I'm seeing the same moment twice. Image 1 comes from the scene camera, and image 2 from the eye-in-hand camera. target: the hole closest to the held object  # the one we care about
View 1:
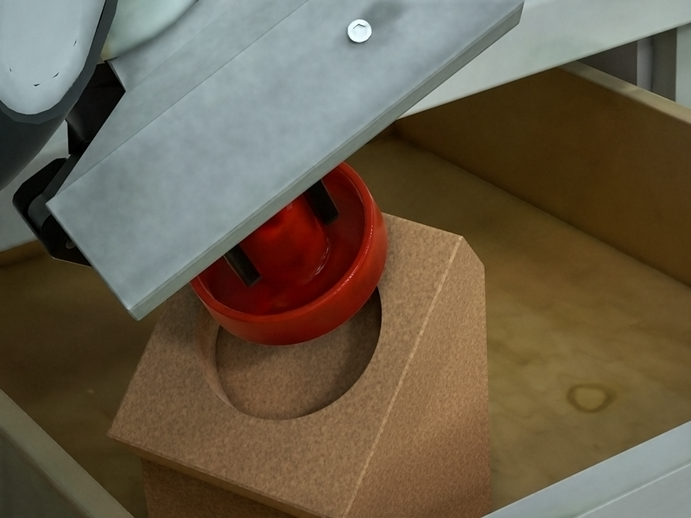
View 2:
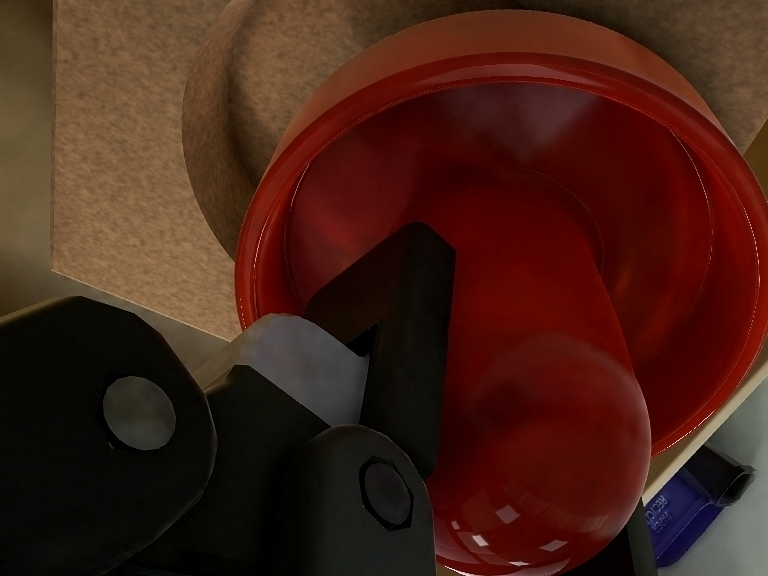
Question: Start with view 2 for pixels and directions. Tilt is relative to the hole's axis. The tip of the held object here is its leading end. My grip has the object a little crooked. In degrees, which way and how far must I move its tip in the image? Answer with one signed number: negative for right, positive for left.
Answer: -8.0°
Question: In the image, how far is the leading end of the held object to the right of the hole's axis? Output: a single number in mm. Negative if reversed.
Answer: 22
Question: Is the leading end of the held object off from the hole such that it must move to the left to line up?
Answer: Yes
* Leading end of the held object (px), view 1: [293, 258]
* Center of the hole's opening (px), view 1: [287, 324]
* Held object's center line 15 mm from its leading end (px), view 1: [281, 239]
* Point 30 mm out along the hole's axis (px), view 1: [259, 298]
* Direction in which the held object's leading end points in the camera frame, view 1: [0.28, 0.48, 0.83]
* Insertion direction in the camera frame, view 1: [0.31, 0.35, 0.88]
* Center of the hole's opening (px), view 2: [377, 176]
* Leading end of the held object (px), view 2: [490, 246]
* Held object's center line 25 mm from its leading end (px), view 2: [495, 343]
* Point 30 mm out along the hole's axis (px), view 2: [328, 262]
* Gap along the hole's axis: 13 mm
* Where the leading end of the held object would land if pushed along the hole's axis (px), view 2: [498, 211]
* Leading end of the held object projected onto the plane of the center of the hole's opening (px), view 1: [304, 269]
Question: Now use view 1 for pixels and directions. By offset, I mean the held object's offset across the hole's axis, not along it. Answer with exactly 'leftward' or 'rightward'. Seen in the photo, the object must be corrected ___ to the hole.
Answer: leftward
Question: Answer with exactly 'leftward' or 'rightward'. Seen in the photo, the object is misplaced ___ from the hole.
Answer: rightward
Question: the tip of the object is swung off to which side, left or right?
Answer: left
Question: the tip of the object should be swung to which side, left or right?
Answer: right
